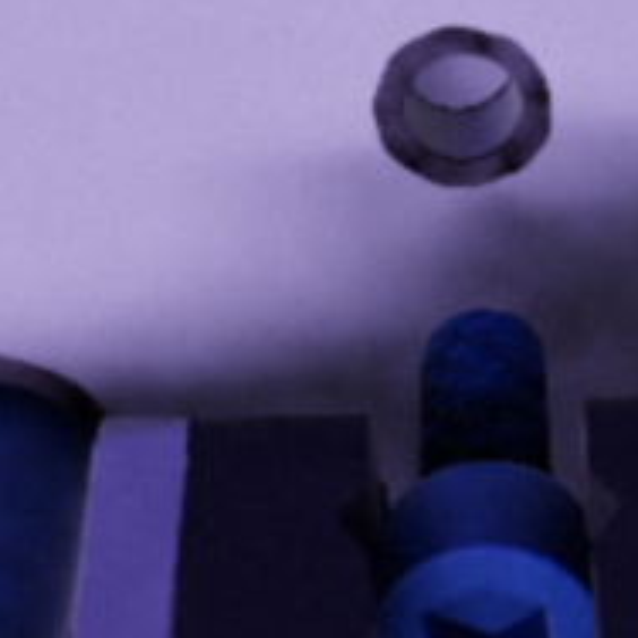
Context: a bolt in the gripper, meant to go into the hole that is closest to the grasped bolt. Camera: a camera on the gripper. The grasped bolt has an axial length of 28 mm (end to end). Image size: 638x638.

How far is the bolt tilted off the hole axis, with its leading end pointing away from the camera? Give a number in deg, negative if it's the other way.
-1
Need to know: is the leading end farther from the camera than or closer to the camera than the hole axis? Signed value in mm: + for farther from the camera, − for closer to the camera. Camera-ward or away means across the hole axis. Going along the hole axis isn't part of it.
6.7
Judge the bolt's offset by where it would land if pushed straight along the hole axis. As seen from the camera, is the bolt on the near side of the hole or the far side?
far
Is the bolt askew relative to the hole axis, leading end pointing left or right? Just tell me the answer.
Right
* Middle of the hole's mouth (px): [462, 109]
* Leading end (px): [483, 356]
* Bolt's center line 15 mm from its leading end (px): [485, 493]
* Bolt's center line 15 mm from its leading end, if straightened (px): [495, 490]
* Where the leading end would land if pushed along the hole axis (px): [468, 189]
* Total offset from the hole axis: 6.7 mm
